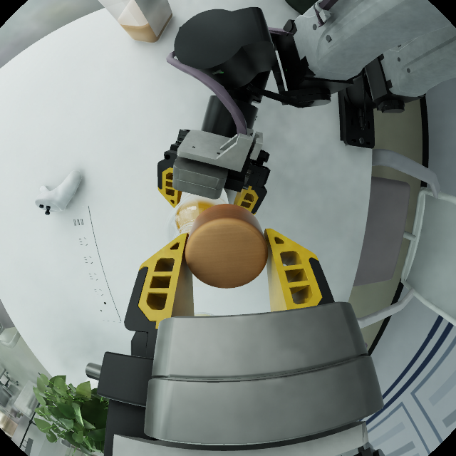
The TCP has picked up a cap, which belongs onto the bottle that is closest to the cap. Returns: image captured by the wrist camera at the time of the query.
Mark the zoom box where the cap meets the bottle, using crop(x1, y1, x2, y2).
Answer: crop(140, 120, 330, 310)
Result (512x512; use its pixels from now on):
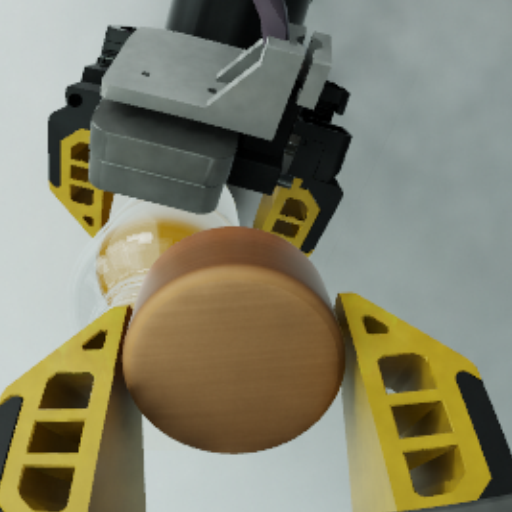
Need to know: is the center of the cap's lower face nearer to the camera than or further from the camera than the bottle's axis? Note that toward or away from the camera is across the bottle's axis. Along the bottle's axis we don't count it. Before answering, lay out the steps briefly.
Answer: Leading end at [232, 315], bottle at [146, 353]
Gap along the axis ≈ 8.8 mm
Pushed straight on, it lands at [231, 304]
Its miss has a component of 59.1 px nearer to the camera
Scale that way ≈ 3.36 px/mm
Offset = 59.1 / 3.36 = 17.6 mm
=> nearer
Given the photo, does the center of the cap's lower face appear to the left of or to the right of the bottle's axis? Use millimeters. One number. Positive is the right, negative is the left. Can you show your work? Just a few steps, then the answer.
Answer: Leading end at [232, 315], bottle at [146, 353]
Gap along the axis ≈ 8.8 mm
Pushed straight on, it lands at [231, 304]
Its miss has a component of 79.3 px to the right
Scale that way ≈ 3.63 px/mm
Offset = 79.3 / 3.63 = 21.8 mm
=> 21.8
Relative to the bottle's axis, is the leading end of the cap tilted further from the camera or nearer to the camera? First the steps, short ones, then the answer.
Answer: If it were straight, the cap would be seen about 21° from end-on
It's seen about 28° from end-on
Its tail end leans 28 - 21 = 7° further from the camera, so its leading end points nearer to the camera
=> nearer
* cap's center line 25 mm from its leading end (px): [234, 369]
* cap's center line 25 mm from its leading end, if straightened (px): [236, 356]
